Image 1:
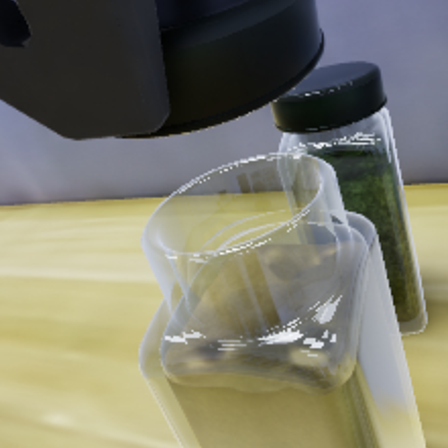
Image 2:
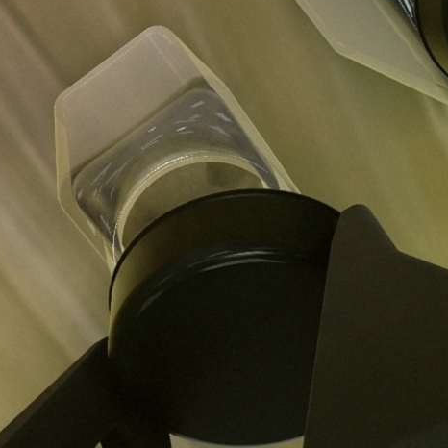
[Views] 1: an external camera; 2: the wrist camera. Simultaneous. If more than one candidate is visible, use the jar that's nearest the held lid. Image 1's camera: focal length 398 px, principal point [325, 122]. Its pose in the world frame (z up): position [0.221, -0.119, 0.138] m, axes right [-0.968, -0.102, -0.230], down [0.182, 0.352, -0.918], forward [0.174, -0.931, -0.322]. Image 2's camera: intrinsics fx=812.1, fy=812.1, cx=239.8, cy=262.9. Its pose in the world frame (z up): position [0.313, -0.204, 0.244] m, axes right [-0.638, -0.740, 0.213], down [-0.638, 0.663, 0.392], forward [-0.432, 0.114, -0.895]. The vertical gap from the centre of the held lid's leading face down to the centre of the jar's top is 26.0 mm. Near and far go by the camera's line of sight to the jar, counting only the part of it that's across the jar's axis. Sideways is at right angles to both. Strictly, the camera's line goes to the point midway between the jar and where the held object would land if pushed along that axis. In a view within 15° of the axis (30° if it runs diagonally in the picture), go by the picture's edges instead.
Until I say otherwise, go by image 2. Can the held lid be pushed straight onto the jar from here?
Not yet. Tilt the held lid's tail end 13.3 degrees to the right and 11.5 degrees nearer to the camera, pivoting on its leading end. Move the held lid 2 mm to the left. Then guide it straight on.
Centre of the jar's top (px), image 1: [239, 194]
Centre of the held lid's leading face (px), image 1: [202, 61]
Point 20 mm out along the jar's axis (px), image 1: [205, 97]
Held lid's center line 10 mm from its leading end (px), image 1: [182, 6]
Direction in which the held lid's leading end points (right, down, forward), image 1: [0.13, 0.80, 0.59]
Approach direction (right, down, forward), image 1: [0.23, 0.92, 0.32]
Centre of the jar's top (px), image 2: [206, 244]
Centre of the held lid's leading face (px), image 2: [246, 300]
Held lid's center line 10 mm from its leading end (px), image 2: [252, 345]
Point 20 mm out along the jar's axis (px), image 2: [228, 289]
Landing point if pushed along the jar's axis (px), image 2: [216, 240]
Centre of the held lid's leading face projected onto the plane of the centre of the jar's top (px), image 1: [246, 189]
